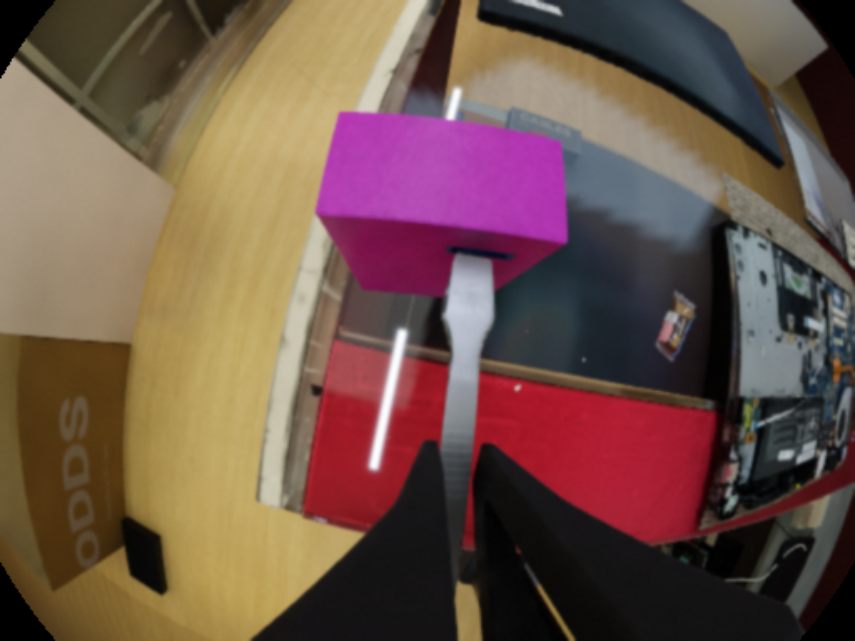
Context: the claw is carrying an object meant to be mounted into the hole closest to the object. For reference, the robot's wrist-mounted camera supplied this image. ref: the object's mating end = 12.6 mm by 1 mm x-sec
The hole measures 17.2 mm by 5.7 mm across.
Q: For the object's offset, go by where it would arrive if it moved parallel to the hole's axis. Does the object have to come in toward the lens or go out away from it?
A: out
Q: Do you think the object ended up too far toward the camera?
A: Yes
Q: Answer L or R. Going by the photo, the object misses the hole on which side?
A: L
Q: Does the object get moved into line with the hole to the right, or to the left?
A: right
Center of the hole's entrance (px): (480, 253)
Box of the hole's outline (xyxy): [449, 246, 512, 259]
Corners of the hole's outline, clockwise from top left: (452, 246), (512, 254), (506, 259), (449, 252)
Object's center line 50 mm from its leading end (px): (458, 443)
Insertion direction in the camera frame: [0.09, -0.99, 0.10]
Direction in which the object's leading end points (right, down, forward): [0.09, -0.99, 0.11]
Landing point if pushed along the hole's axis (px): (473, 245)
